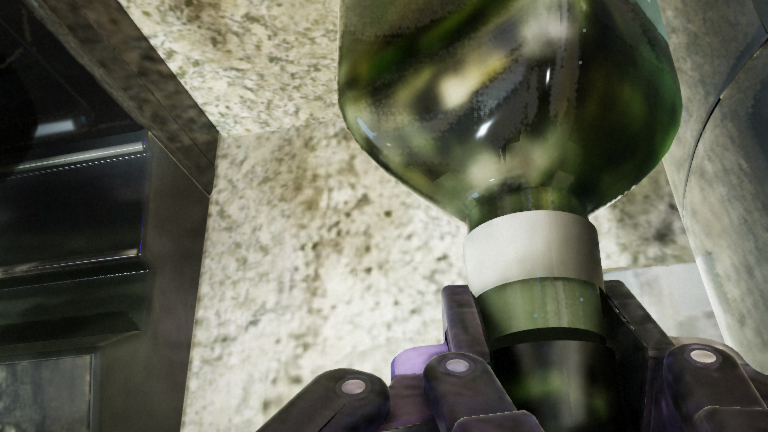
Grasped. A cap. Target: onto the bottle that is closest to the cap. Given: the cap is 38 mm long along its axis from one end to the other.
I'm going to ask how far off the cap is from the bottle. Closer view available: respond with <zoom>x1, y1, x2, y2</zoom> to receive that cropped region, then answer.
<zoom>390, 182, 640, 432</zoom>
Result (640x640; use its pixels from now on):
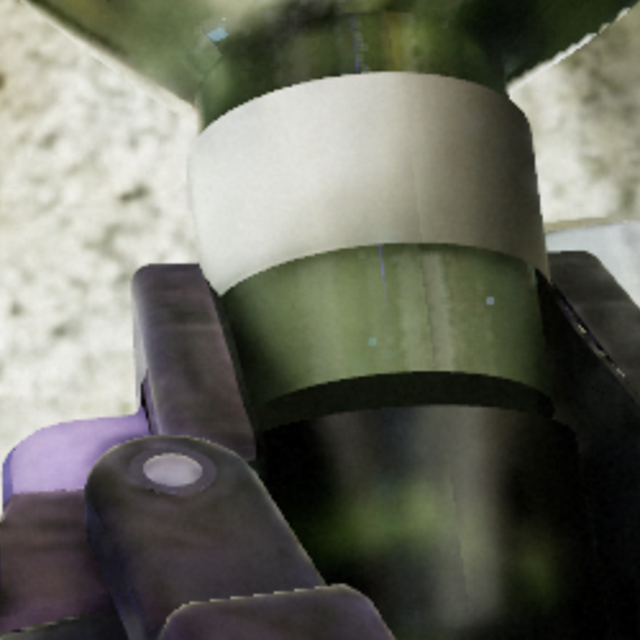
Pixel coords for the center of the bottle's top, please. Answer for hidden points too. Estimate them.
(391, 426)
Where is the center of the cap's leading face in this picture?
(392, 458)
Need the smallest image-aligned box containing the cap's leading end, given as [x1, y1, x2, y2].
[213, 405, 577, 502]
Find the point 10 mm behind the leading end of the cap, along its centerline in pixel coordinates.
(407, 576)
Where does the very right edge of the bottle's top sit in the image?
(556, 412)
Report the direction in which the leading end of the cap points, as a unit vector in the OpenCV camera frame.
[-0.02, -0.89, 0.45]
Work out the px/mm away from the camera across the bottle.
3.7
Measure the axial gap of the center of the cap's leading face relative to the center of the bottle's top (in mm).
2.6 mm
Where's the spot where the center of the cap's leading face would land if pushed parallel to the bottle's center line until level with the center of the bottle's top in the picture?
(388, 428)
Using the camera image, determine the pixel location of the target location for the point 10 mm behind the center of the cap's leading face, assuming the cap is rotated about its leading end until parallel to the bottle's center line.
(407, 575)
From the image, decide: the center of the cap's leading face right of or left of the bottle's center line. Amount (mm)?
Left, 0.3 mm
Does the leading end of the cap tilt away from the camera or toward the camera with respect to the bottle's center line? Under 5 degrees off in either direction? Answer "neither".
neither
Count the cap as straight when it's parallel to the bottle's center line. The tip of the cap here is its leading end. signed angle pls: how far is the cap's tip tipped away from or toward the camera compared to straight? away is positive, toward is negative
-2°
